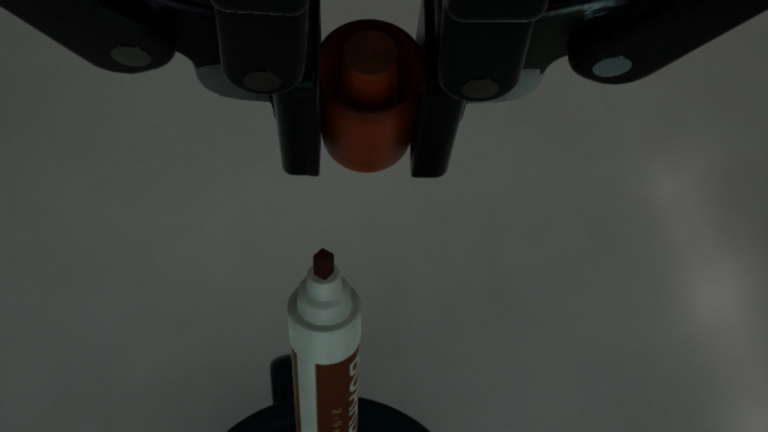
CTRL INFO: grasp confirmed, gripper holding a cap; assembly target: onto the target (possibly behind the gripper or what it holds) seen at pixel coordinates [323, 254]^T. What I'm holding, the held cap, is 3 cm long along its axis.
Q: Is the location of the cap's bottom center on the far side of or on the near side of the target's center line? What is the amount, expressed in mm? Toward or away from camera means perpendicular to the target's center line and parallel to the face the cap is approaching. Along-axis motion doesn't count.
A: Far side, 0.2 mm

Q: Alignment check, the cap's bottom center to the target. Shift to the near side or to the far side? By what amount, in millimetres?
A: Near side, 0.2 mm

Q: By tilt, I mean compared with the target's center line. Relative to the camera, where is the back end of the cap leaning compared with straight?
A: Toward the camera

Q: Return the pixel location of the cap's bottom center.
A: (366, 132)

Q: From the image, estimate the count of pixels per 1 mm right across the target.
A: 4.4

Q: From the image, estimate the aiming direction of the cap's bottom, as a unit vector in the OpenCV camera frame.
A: [-0.04, 0.36, 0.93]

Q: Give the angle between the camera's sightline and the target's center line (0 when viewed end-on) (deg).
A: 45°

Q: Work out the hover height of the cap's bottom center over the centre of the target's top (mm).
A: 34.8 mm

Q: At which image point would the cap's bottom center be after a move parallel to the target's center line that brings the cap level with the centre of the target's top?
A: (363, 254)

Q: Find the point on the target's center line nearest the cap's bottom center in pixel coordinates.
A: (321, 132)
